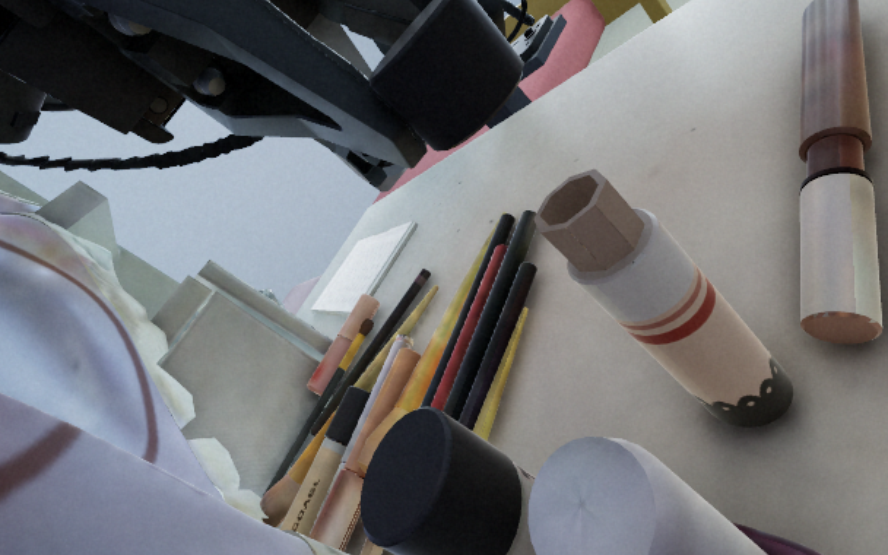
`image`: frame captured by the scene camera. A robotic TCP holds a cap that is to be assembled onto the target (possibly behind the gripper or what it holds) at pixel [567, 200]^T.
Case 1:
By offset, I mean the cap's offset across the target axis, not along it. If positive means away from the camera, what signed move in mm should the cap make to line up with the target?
-1.4 mm
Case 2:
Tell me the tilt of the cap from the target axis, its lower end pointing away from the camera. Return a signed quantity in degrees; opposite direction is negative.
4
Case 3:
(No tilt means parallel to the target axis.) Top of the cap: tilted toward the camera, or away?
Toward
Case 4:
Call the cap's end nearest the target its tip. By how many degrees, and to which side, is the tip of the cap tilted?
2° to the left
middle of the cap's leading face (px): x=477, y=108
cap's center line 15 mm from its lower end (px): x=414, y=37
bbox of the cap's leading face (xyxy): [434, 62, 526, 154]
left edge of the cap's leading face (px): x=434, y=150
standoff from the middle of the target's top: 23.7 mm
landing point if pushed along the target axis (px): x=562, y=199
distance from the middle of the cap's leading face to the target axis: 1.5 mm
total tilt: 5°
